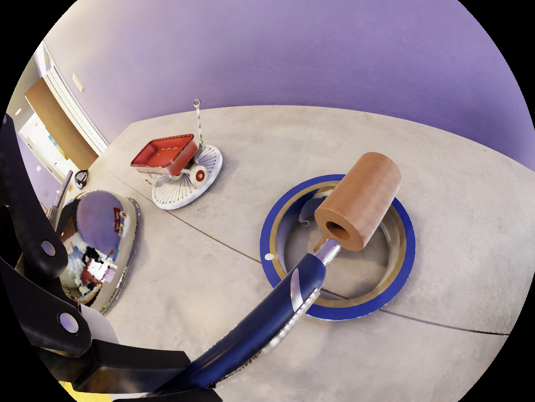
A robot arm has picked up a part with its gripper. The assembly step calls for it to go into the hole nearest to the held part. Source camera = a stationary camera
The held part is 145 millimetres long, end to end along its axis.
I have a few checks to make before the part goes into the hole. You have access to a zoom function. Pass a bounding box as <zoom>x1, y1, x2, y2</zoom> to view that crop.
<zoom>260, 190, 430, 360</zoom>
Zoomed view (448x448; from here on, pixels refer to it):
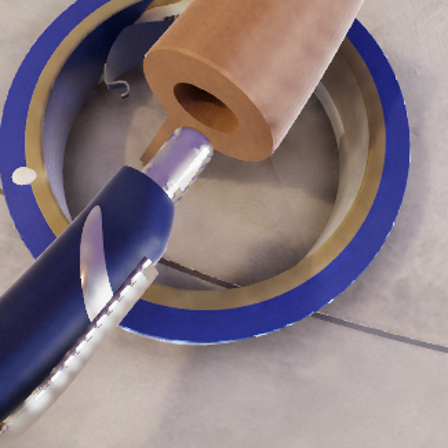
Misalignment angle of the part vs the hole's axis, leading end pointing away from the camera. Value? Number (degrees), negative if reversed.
5
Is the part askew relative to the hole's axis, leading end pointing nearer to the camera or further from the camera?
further
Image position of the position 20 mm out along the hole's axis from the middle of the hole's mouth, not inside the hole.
[124, 204]
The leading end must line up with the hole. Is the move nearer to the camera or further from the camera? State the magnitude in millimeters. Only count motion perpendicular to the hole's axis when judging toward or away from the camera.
further, 10.1 mm
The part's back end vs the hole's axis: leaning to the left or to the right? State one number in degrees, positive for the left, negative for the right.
-1
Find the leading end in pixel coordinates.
[198, 137]
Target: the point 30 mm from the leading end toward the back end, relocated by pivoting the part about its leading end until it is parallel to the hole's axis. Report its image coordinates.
[45, 308]
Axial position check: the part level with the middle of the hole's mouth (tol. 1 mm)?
no
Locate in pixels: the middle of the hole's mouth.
[205, 108]
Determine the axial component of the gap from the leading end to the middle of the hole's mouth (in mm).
8.2 mm
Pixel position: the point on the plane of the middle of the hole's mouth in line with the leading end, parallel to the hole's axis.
[232, 93]
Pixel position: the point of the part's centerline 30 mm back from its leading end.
[47, 311]
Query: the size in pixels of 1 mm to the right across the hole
6.2
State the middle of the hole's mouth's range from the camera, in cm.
8.2 cm
